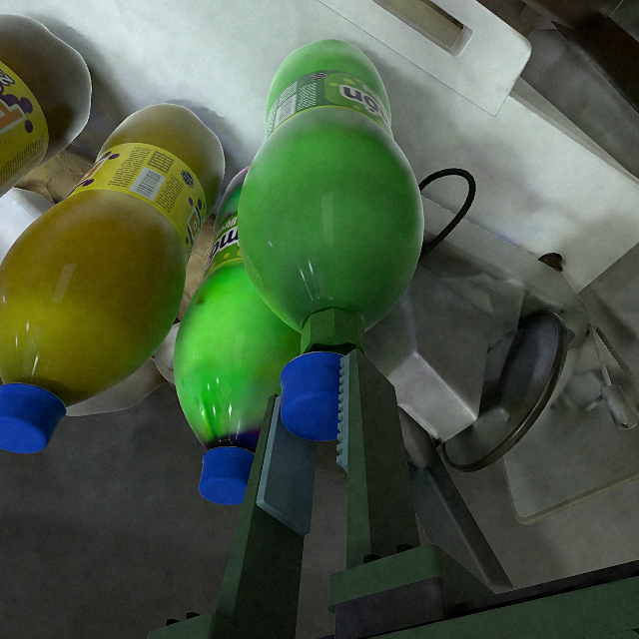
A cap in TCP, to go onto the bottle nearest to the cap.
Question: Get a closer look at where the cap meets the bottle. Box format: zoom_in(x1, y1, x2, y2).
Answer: zoom_in(270, 290, 420, 440)
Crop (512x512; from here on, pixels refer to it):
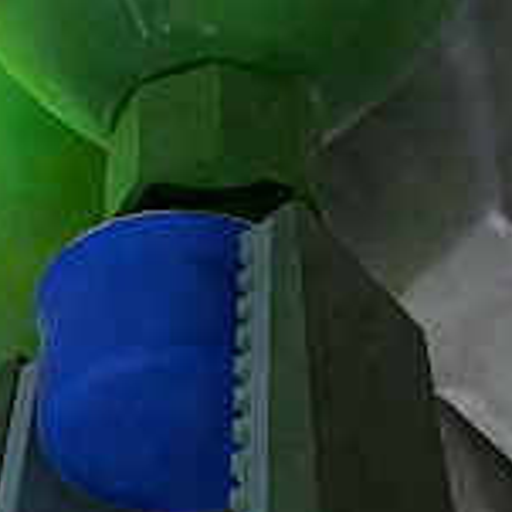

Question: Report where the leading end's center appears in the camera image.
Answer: (176, 305)

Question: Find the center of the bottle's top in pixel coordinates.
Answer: (217, 235)

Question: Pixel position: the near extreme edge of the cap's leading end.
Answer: (173, 209)

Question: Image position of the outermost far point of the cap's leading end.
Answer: (178, 391)

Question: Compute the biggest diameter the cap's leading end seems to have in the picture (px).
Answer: 280 px

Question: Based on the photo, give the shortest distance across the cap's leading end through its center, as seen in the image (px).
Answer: 180 px

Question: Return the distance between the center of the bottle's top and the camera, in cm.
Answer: 17.3 cm

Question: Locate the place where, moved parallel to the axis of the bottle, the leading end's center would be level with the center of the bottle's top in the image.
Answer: (176, 274)

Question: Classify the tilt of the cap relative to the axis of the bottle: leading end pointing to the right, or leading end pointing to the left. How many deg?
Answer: left, 1°

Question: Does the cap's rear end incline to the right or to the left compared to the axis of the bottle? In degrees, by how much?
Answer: right, 1°

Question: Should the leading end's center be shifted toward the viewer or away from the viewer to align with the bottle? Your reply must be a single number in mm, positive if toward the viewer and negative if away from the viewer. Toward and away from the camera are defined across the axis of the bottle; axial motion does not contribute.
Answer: +6.4

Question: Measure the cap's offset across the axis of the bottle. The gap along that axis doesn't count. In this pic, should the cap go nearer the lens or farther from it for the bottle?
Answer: Nearer

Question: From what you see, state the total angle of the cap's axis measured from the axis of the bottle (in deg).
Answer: 1°
